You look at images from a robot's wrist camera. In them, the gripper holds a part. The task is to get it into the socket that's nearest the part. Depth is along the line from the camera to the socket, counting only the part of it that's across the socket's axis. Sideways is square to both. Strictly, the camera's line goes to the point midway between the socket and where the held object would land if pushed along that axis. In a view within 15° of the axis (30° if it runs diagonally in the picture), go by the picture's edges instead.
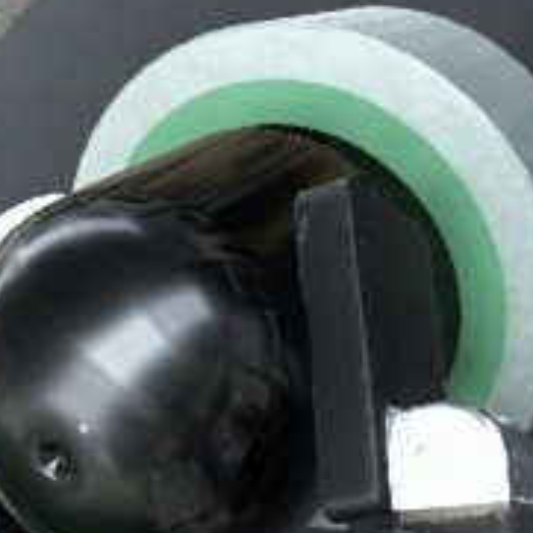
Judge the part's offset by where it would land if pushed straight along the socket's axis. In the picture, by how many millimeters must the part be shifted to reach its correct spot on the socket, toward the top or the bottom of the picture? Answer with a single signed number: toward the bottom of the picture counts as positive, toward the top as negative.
+3.1 mm
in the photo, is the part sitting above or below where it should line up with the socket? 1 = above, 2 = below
1
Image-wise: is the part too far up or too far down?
Too far up
